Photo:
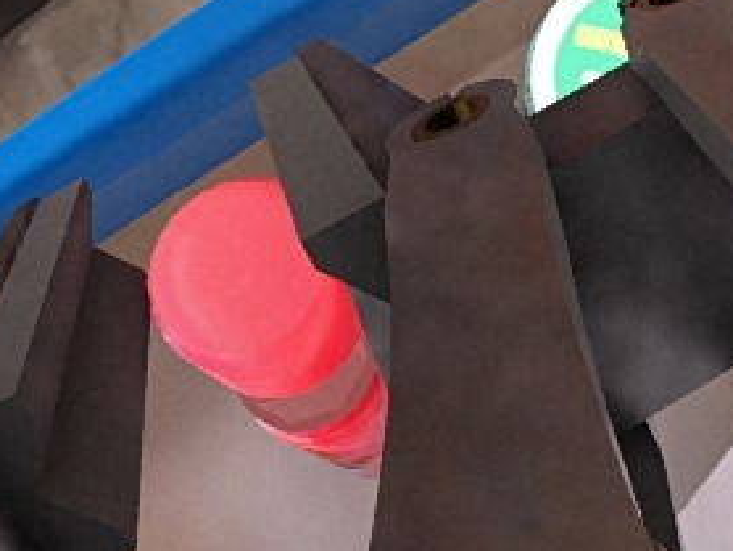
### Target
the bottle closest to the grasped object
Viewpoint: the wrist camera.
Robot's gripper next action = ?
Move the grasped object 2 mm left and 3 mm down in the image. Then guide it straight on.
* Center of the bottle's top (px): (268, 330)
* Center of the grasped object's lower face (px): (276, 306)
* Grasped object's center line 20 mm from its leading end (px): (234, 263)
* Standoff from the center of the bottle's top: 3 mm
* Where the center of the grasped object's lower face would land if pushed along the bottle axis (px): (282, 312)
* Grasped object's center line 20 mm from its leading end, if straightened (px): (229, 265)
